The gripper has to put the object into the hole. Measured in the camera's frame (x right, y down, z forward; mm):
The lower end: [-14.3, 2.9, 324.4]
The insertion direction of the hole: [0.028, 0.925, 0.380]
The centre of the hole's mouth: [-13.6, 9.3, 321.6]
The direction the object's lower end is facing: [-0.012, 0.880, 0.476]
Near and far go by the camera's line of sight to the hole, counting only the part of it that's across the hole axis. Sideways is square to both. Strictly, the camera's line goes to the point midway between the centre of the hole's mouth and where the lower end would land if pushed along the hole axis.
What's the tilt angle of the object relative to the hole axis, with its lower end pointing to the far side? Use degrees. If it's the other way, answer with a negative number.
6

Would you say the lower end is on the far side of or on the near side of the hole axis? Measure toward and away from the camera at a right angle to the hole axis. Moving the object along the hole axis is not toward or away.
far side

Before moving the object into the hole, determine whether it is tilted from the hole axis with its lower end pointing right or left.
left
